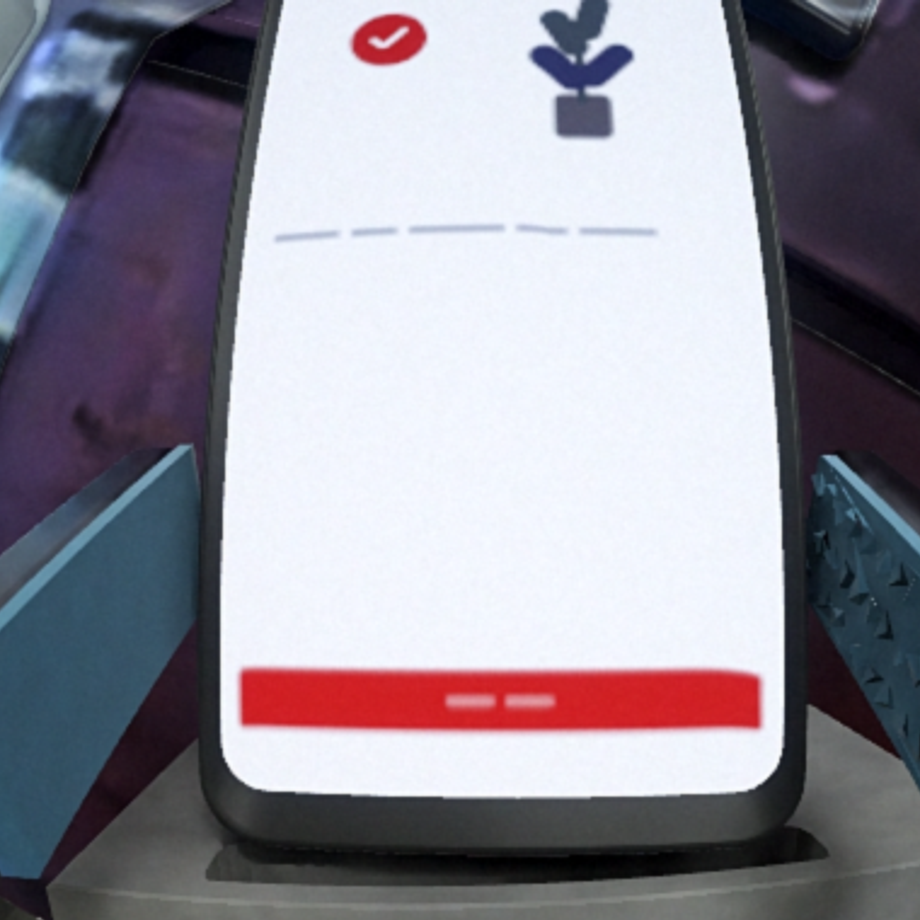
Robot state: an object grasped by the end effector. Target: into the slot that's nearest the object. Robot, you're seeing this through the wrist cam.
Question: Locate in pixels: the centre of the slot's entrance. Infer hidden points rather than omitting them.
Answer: (523, 862)
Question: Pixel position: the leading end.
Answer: (501, 849)
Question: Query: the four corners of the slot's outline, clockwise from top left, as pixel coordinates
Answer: (224, 841), (799, 823), (834, 857), (199, 880)
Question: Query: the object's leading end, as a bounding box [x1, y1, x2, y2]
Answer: [236, 833, 772, 859]
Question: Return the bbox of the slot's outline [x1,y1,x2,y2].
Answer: [199, 823, 834, 880]
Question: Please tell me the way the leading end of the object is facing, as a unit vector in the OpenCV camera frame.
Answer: [0.00, 1.00, -0.06]
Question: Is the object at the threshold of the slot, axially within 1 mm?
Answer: Yes
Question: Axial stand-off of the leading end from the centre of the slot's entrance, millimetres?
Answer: 1 mm
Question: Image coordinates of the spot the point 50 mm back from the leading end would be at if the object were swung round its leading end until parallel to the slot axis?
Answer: (498, 427)
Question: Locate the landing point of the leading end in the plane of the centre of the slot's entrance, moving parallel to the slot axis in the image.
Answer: (501, 857)
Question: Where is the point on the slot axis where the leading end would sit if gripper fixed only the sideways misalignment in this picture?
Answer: (523, 855)
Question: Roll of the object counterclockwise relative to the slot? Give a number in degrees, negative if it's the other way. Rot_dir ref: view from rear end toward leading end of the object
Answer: -4
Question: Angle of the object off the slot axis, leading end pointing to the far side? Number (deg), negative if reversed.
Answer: -10
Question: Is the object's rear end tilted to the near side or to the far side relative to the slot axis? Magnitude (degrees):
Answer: Far side, 10°
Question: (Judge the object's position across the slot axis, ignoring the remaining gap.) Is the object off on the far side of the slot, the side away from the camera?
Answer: Yes
